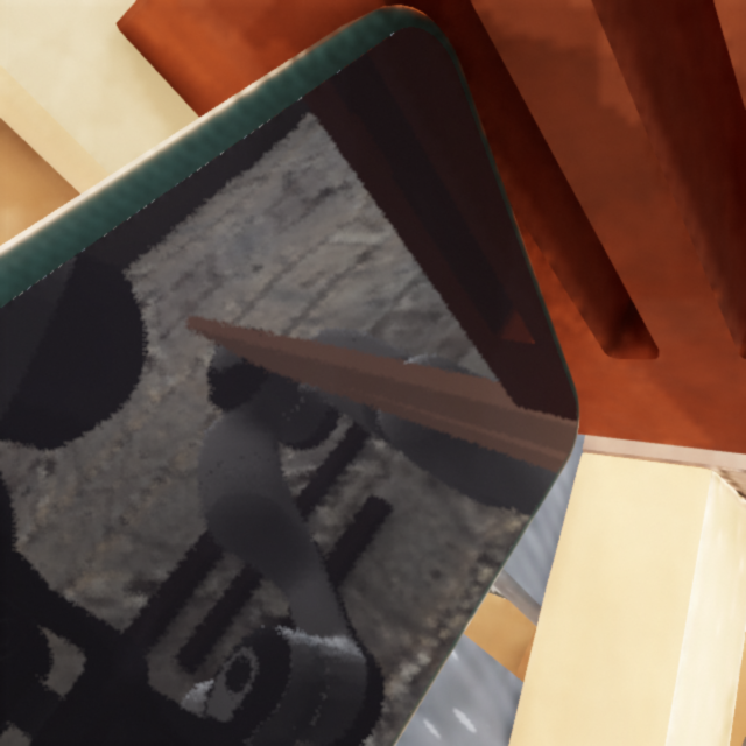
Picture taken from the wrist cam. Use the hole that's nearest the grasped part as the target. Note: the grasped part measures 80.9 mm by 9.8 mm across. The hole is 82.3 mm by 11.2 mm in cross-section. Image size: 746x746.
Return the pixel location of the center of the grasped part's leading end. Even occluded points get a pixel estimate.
(507, 250)

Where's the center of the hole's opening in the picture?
(547, 208)

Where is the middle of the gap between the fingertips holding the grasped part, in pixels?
(84, 686)

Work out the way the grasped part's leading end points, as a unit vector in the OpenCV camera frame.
[0.59, -0.66, 0.46]

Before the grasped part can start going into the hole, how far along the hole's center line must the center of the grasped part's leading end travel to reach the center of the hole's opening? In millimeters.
7 mm

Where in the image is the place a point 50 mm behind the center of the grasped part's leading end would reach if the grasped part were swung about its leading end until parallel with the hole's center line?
(371, 528)

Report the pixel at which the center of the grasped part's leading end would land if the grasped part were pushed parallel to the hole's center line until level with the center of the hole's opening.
(523, 219)

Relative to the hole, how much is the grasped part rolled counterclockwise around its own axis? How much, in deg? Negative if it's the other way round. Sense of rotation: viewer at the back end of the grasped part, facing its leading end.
-3

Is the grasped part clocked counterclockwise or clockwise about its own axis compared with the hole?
Clockwise

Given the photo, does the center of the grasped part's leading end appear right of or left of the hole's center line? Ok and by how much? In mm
Left, 3 mm

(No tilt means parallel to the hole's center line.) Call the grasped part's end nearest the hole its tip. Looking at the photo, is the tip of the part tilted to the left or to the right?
To the right.

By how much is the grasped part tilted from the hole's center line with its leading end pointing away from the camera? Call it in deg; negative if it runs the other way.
+8

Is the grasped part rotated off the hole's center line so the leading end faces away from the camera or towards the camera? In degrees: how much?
Away, 8 degrees

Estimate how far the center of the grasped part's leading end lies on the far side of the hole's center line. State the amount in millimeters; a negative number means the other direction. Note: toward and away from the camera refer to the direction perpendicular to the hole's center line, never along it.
+5

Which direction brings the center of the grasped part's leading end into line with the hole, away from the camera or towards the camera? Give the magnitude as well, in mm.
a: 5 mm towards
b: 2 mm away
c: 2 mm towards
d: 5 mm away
a

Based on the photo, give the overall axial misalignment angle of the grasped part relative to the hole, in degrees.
13 degrees
